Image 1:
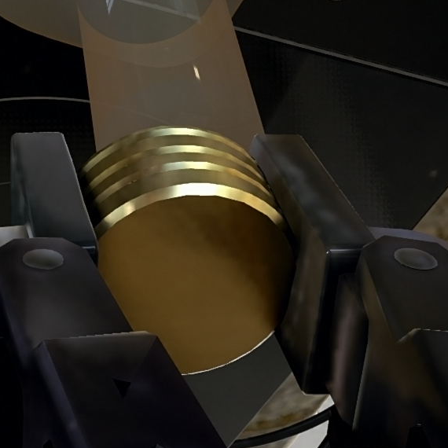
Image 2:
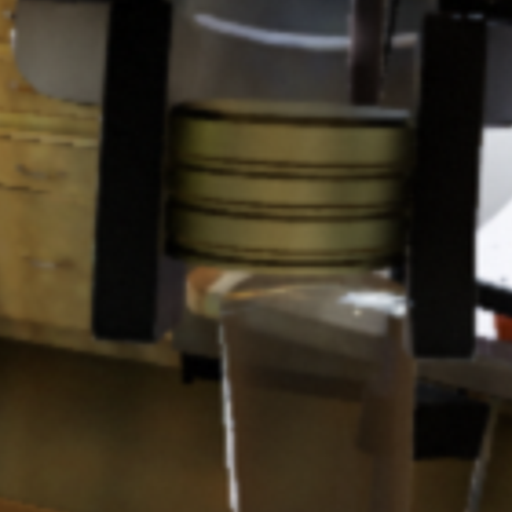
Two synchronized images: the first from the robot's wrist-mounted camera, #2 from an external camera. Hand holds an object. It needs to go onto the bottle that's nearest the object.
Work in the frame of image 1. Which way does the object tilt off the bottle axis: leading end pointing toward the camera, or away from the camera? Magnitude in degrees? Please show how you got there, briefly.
If it were straight, the object would be seen about 48° from end-on
It's seen about 35° from end-on
Its tail end leans 48 - 35 = 13° toward the camera, so its leading end points away from the camera
Final answer: away, 13 degrees

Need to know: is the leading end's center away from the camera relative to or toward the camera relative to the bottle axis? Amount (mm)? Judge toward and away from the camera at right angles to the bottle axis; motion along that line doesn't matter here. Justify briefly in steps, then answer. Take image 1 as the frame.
Image 1: leading end at (164, 220), bottle at (182, 160)
Image 2: leading end at (288, 249), bottle at (318, 306)
Let g be the gap along the axis, d the offset away from image 1's camera, and s the offset to the right in image 1
s ≈ -4.3 mm
In image 1 it looks 7.9 mm out along the axis: 0.7 g + 0.71 d + 0.01 s = 7.9
In image 2 it looks 6.6 mm out along the axis: 0.89 g - 0.45 d + 0.11 s = 6.6
Solving: g = 9.1 mm, d = 2.2 mm
Final answer: away, 2.2 mm
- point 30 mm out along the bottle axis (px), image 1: (216, 321)
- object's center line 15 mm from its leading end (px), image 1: (184, 281)
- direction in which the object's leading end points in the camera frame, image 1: [-0.07, -0.51, 0.86]
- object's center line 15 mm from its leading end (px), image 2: (293, 121)
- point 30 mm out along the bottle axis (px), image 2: (323, 70)
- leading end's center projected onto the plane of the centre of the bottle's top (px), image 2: (289, 318)
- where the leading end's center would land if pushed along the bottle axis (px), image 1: (156, 175)
